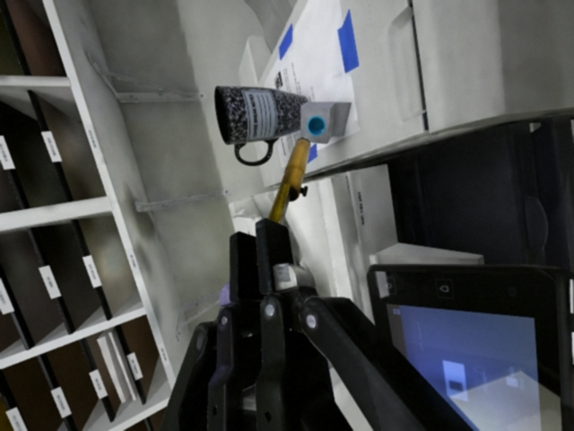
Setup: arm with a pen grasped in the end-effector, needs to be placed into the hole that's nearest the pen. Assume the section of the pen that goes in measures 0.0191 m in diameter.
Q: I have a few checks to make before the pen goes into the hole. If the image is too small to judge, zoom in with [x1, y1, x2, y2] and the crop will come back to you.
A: [250, 80, 350, 180]
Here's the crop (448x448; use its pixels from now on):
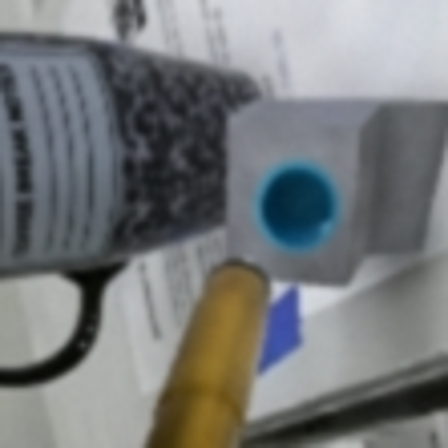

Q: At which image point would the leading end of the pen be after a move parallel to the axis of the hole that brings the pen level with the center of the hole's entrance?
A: (270,237)

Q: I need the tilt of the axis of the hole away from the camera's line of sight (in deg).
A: 20.2°

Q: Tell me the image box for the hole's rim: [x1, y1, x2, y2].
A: [261, 168, 332, 245]

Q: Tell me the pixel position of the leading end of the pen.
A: (245,266)

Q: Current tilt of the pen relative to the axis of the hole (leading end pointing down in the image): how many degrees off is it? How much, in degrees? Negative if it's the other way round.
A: -1.2

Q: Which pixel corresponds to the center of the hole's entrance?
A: (296,207)

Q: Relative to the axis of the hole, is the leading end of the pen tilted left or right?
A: Left

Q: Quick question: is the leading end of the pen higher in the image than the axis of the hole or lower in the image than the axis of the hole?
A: Lower

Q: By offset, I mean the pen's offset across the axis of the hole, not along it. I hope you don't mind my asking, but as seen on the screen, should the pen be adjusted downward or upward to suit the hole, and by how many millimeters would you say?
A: Upward, 9.2 mm

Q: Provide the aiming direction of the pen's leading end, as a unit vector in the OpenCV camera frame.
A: [0.18, -0.66, 0.73]

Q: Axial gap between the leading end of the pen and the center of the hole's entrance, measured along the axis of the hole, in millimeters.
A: Can't tell exactly at this size: probably 9 to 39 mm. A closer look would help.

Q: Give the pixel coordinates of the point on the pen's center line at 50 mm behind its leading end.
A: (222,341)

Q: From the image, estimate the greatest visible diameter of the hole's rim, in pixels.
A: 77 px

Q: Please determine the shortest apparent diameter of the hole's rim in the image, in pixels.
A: 71 px

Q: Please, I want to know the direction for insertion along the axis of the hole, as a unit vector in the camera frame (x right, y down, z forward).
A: [0.35, -0.61, 0.71]
